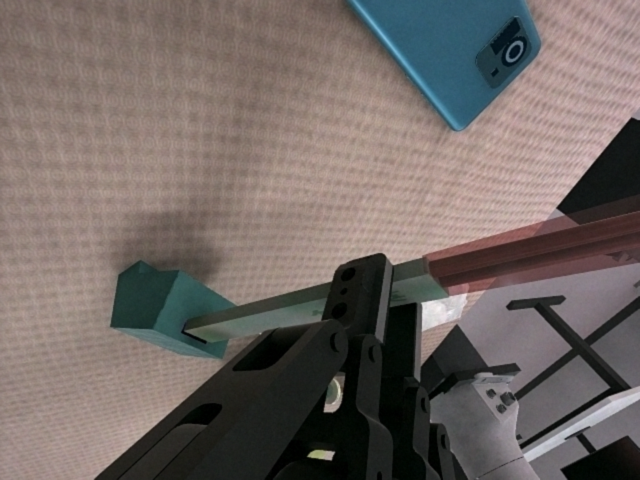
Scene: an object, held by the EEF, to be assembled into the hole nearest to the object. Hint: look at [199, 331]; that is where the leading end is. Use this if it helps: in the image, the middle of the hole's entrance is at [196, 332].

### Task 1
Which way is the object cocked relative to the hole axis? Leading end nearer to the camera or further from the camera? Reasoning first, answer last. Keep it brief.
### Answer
If it were straight, the object would be seen about 41° from end-on
It's seen about 34° from end-on
Its tail end leans 41 - 34 = 7° nearer to the camera, so its leading end points further from the camera
Answer: Further

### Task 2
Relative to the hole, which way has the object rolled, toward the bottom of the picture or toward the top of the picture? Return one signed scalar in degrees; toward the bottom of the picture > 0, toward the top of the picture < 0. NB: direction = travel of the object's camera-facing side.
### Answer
-1

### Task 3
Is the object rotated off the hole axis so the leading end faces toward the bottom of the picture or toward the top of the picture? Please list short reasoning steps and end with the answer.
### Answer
Leading end at [199, 331]
50 mm back along its center line: [252, 319]
If it were straight, that would be at [259, 334]
The difference has a component of 14.3 px toward the top of the picture
At about 1.82 px/mm, that's 14.3 / 1.82 = 7.9 mm
Its tail end leans asin(7.9 / 50) = 9° that way, so its leading end points toward the bottom of the picture
Answer: Down

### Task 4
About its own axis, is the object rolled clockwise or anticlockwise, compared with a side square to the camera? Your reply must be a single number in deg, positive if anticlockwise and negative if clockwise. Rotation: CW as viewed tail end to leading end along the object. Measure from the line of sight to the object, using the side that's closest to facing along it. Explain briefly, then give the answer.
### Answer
Across its leading end, its midline runs from [197, 337] to [201, 325]
Square to the camera, that would run from [200, 337] to [198, 325]
So it's rolled about 31° clockwise
Answer: -31

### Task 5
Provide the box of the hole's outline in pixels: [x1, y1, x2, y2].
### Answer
[180, 319, 210, 344]

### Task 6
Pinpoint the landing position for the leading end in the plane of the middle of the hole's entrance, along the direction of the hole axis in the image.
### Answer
[196, 331]
